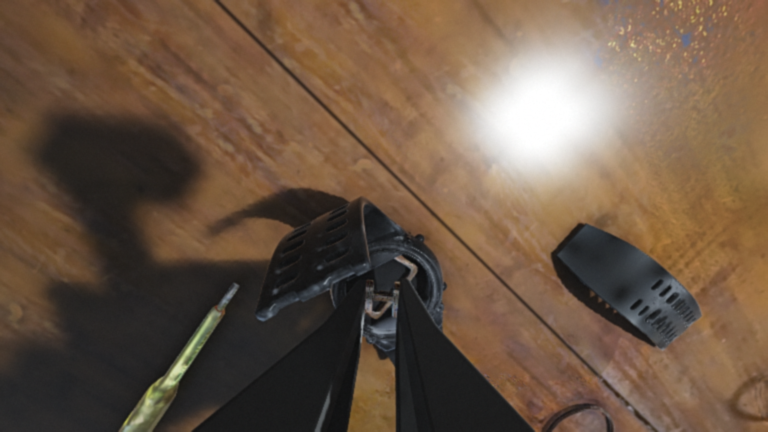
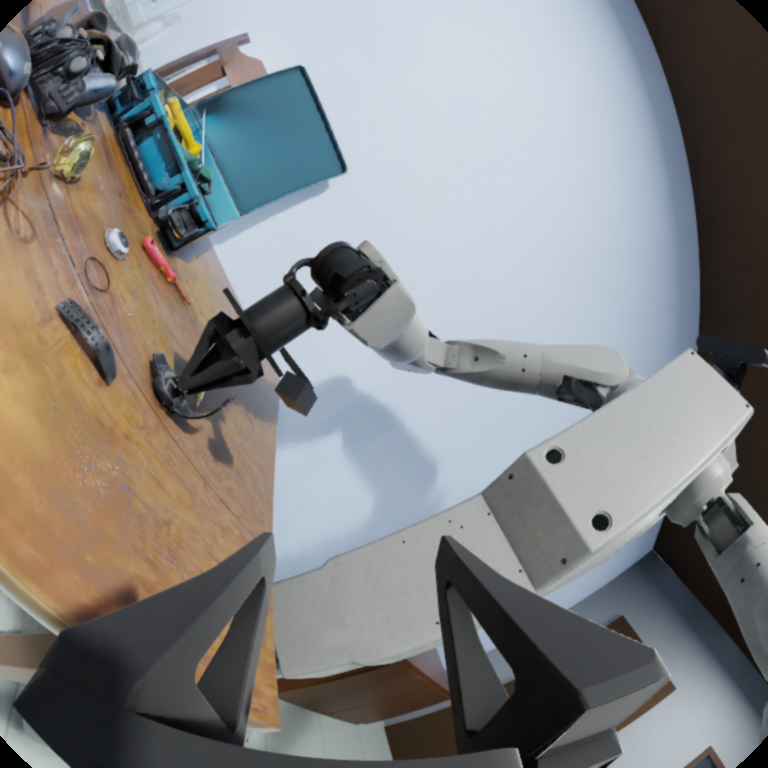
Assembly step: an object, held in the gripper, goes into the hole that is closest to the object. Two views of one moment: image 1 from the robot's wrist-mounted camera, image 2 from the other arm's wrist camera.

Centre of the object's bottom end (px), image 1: (383, 295)
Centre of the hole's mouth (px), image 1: (388, 293)
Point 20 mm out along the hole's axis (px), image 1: (392, 322)
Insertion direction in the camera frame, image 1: [-0.06, -0.25, 0.97]
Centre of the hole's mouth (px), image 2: (174, 386)
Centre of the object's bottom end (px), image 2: (181, 387)
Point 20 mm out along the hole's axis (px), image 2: (188, 379)
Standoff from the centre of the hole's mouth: 7.5 mm
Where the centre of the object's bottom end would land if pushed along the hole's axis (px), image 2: (175, 390)
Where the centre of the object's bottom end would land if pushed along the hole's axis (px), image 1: (382, 286)
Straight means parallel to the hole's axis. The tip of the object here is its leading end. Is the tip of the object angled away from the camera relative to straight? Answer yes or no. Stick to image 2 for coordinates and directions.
no
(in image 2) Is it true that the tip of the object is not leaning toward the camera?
No
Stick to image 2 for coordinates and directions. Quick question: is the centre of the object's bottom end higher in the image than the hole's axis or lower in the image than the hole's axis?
Lower
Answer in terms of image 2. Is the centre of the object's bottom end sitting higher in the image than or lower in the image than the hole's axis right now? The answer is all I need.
Lower
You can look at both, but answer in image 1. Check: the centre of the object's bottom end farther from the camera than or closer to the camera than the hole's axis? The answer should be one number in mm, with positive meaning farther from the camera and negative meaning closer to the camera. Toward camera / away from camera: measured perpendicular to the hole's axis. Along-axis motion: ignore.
-3.6
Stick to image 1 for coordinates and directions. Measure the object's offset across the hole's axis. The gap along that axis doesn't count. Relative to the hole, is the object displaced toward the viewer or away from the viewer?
Toward the viewer
